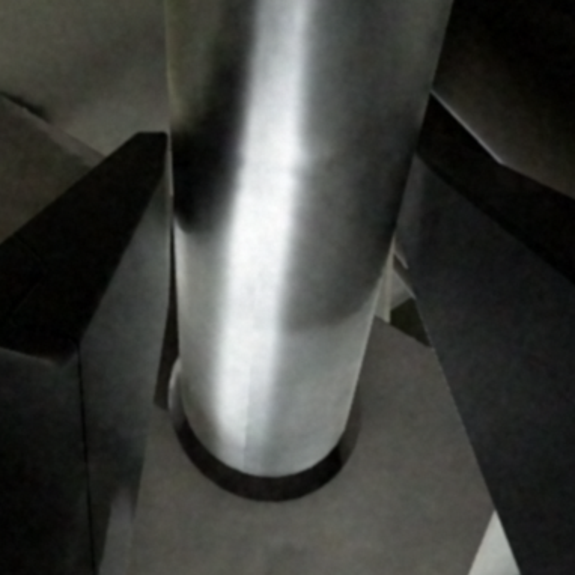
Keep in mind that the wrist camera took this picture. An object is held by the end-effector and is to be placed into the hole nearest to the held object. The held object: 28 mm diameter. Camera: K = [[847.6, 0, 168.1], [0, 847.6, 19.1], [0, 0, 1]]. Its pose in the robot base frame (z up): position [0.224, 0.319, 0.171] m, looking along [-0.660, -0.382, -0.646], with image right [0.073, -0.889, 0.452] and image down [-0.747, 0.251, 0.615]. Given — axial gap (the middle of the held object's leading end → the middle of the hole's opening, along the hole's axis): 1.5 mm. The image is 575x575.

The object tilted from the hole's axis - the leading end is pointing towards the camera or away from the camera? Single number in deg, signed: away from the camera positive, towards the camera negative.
-3

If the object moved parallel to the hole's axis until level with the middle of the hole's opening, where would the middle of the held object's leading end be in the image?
(264, 394)

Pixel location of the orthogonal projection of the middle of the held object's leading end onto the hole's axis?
(264, 392)

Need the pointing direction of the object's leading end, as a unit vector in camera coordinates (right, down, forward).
[0.03, 0.75, 0.66]

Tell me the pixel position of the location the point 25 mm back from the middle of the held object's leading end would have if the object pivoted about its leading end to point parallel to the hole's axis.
(271, 322)

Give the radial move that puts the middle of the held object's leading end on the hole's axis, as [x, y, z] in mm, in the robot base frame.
[0.0, 0.1, 0.3]

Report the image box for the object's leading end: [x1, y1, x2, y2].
[181, 314, 349, 479]

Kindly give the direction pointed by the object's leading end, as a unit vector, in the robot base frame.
[-0.99, -0.09, 0.05]

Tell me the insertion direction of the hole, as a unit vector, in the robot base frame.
[-0.99, -0.12, 0.00]

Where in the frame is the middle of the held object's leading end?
(264, 390)

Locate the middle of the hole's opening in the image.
(264, 396)

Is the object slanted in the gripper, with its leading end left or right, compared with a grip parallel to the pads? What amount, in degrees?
0°

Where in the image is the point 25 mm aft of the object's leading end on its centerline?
(272, 314)
